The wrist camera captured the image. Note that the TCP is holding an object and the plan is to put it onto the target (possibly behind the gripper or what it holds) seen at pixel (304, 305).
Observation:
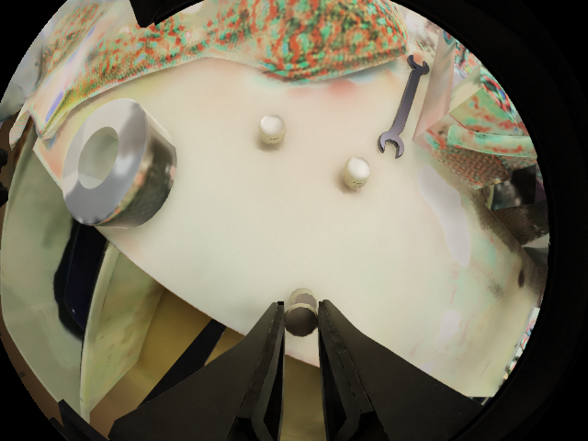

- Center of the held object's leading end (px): (301, 319)
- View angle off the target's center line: 19°
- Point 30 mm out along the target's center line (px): (312, 325)
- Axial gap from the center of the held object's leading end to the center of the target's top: 21 mm
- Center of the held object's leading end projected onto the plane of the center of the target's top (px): (297, 305)
